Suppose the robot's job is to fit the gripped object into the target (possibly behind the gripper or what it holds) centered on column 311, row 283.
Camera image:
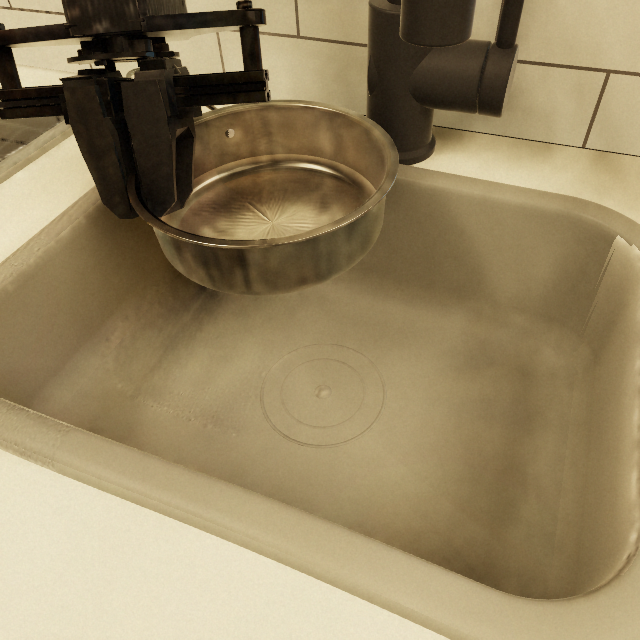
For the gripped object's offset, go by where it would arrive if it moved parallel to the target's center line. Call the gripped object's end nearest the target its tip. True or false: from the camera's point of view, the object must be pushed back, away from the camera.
False
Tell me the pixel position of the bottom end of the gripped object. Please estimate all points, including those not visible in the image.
x=272, y=224
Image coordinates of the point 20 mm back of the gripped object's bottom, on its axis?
x=266, y=181
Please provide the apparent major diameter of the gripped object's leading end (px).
212
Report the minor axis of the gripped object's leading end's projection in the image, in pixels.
128
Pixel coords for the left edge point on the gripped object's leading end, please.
x=167, y=236
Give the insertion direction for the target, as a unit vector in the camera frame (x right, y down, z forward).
[0.04, 0.68, 0.73]
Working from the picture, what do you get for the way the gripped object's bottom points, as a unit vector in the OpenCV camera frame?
[0.06, 0.68, 0.73]
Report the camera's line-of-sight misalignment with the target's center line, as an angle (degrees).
47.4
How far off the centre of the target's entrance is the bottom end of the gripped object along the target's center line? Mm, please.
1.3 mm
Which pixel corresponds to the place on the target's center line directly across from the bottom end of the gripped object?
x=310, y=280
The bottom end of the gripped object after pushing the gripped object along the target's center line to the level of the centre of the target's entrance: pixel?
x=273, y=227
